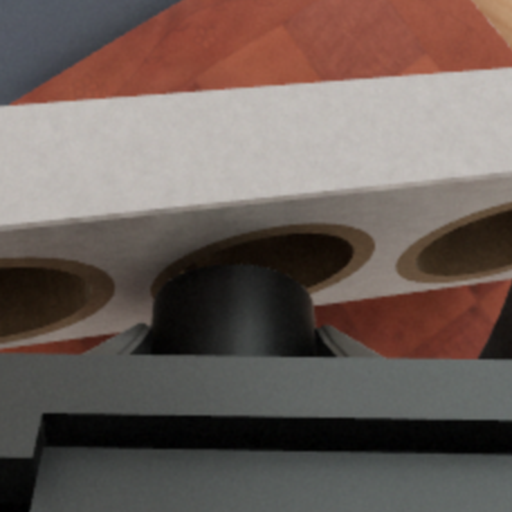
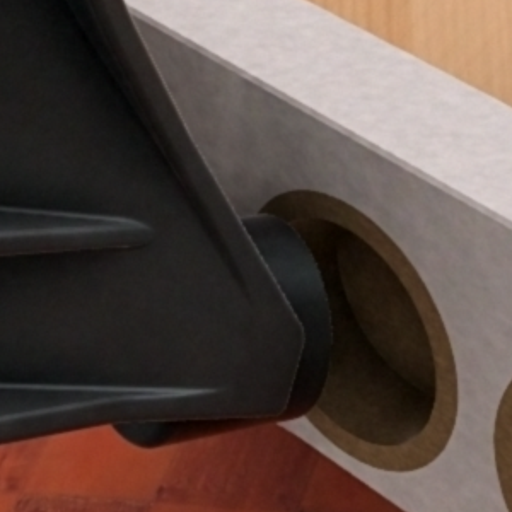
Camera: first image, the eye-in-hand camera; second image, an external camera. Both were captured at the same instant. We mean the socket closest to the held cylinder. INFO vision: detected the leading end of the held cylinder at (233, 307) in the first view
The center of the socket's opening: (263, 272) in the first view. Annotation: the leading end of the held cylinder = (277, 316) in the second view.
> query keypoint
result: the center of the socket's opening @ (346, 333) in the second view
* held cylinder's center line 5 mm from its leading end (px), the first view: (233, 334)
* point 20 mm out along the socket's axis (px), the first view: (288, 387)
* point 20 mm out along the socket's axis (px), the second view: (238, 393)
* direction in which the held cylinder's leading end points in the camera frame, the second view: [0.85, -0.14, 0.51]
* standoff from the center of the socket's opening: 6.1 mm
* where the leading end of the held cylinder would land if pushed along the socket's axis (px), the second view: (309, 299)
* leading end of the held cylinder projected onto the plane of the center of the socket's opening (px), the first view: (226, 273)
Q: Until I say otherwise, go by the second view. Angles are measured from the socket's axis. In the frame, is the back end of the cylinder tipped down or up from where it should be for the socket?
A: up
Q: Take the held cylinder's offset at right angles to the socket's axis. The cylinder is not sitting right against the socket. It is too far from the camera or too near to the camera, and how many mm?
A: Too far from the camera, by 3.9 mm.
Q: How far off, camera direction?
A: 3.9 mm too far from the camera.
